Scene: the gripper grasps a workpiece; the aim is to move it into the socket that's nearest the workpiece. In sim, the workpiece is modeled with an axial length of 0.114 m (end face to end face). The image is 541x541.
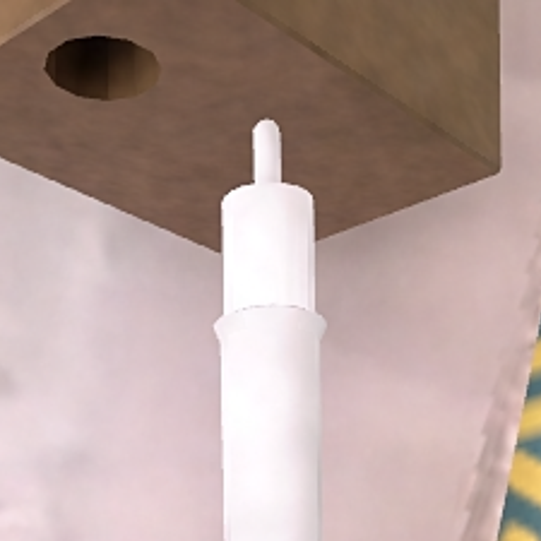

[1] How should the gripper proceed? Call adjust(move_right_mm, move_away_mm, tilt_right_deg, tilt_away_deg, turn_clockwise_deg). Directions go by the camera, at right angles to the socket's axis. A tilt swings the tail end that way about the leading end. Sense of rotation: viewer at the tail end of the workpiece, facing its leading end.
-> adjust(-17.1, 4.4, -1, -2, 0)
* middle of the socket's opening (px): (103, 69)
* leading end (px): (266, 120)
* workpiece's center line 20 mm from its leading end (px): (269, 314)
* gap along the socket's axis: 0.0077 m
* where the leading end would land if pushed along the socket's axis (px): (265, 47)
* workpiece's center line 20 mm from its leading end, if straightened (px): (268, 312)
